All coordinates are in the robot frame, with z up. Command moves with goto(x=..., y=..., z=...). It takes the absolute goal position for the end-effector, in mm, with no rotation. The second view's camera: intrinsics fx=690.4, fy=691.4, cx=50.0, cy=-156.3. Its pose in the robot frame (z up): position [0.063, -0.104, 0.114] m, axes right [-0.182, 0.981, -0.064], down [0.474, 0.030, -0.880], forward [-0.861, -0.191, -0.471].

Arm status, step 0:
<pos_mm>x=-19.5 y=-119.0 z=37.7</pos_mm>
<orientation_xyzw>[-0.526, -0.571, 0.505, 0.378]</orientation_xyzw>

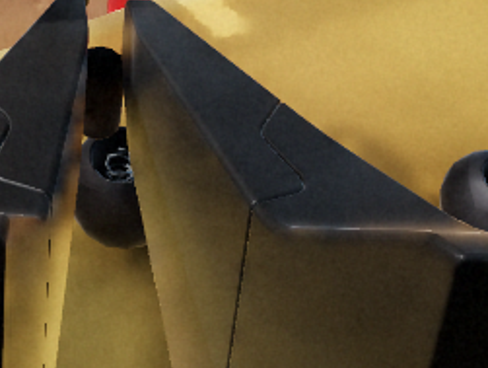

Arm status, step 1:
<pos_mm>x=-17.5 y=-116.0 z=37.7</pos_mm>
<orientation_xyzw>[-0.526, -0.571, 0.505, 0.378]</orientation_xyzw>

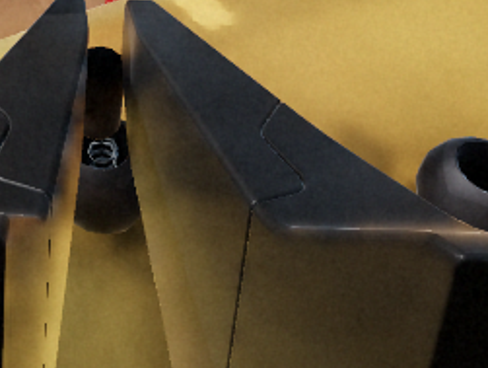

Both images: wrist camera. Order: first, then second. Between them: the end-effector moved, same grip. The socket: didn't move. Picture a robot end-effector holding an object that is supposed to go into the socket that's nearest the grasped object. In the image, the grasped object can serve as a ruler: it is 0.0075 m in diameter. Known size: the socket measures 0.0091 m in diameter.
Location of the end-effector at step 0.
x=-19.5 y=-119.0 z=37.7
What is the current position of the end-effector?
x=-17.5 y=-116.0 z=37.7
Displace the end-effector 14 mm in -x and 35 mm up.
goto(x=-31.5, y=-116.0, z=72.7)
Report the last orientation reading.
[-0.526, -0.571, 0.505, 0.378]
